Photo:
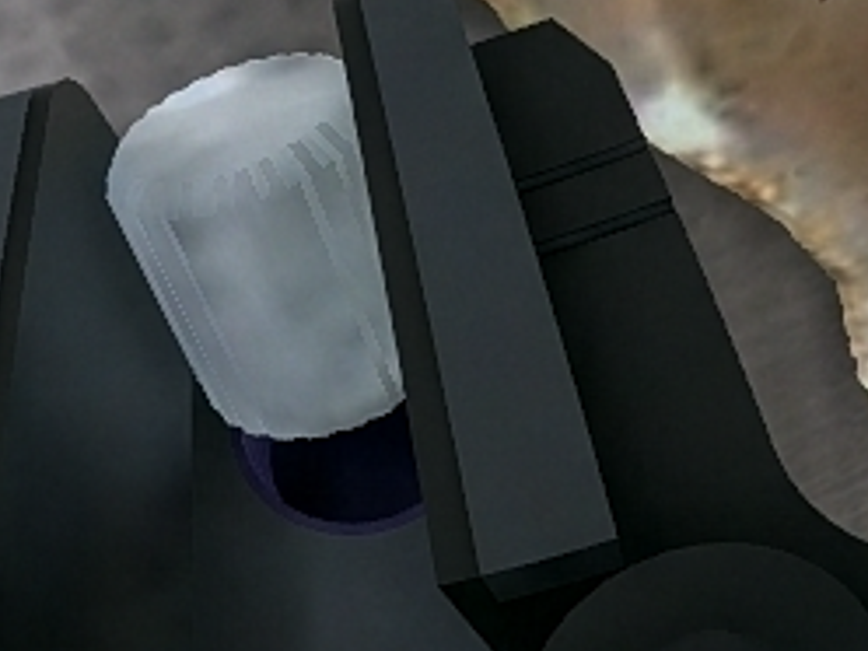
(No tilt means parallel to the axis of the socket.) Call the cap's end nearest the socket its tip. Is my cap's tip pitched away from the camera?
No.
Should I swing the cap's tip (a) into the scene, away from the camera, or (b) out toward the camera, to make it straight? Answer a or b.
a
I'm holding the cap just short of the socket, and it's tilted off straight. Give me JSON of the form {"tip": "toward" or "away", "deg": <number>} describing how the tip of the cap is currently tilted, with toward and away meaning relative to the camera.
{"tip": "toward", "deg": 31}
